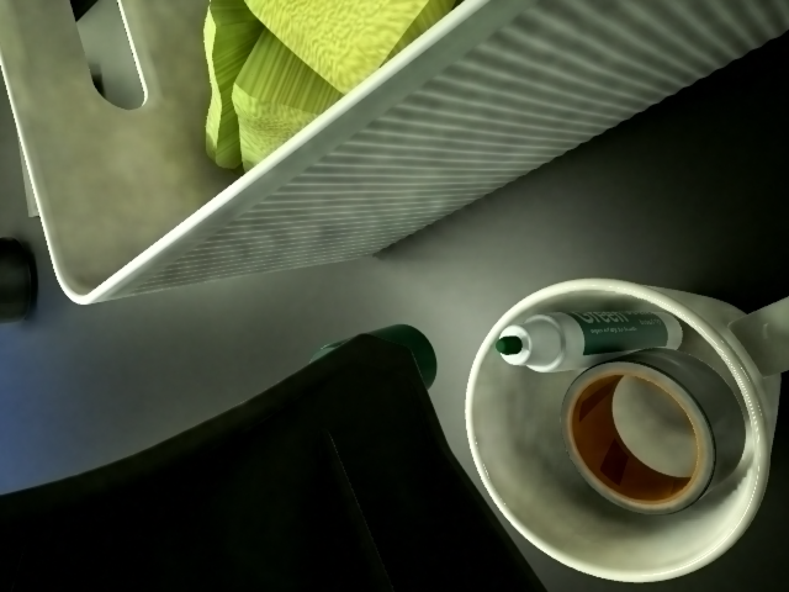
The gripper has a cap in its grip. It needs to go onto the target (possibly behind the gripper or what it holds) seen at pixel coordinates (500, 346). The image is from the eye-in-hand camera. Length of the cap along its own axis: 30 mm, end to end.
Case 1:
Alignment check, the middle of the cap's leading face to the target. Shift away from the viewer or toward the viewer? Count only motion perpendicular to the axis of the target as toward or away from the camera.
Toward
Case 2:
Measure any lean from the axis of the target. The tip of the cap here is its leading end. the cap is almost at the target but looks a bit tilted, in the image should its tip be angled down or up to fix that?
its tip should be angled down.
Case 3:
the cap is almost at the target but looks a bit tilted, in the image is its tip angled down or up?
its tip is angled up.
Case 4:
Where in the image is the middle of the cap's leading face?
(406, 359)
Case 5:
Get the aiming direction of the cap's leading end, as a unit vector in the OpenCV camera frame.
[0.58, -0.19, 0.79]
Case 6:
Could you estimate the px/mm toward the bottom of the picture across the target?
3.8
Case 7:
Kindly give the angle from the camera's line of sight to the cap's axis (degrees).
38°
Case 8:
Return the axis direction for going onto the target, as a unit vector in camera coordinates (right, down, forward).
[0.62, -0.07, 0.78]
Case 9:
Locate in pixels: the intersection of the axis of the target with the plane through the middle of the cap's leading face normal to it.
(423, 366)
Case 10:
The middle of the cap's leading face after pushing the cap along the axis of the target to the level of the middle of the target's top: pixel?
(485, 341)
